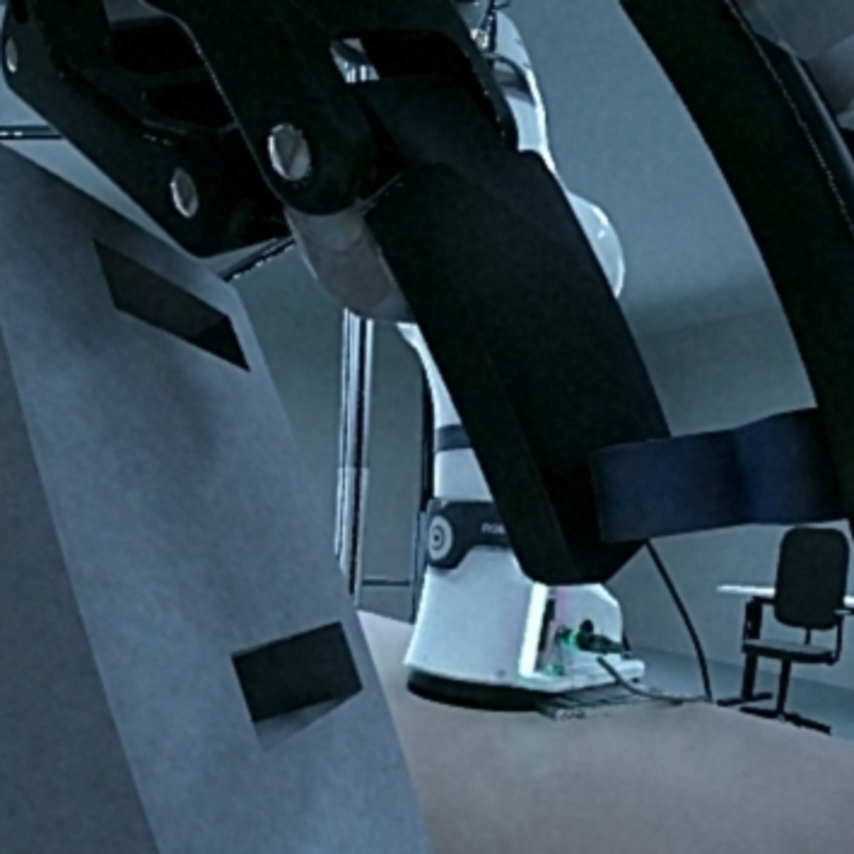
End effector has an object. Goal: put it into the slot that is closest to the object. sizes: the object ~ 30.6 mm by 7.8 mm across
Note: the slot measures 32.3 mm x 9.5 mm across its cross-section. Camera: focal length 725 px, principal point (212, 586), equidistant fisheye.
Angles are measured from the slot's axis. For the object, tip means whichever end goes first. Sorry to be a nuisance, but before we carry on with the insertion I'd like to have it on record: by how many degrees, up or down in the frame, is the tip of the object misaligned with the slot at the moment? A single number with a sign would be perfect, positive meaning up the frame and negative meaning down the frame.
+11.8°
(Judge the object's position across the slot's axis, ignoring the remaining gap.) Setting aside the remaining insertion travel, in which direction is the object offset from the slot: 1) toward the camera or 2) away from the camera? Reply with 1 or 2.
1
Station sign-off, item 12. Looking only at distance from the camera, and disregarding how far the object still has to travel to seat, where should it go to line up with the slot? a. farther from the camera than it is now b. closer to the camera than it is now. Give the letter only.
a
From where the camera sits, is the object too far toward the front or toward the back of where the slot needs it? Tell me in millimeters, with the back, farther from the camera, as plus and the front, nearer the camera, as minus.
-8.9 mm
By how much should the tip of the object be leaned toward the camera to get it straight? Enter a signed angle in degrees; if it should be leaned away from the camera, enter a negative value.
-6.3°
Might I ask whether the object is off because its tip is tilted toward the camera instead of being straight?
Yes
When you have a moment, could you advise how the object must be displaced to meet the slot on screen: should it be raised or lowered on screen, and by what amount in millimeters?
Lowered, 6.7 mm
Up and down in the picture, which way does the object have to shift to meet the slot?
Down
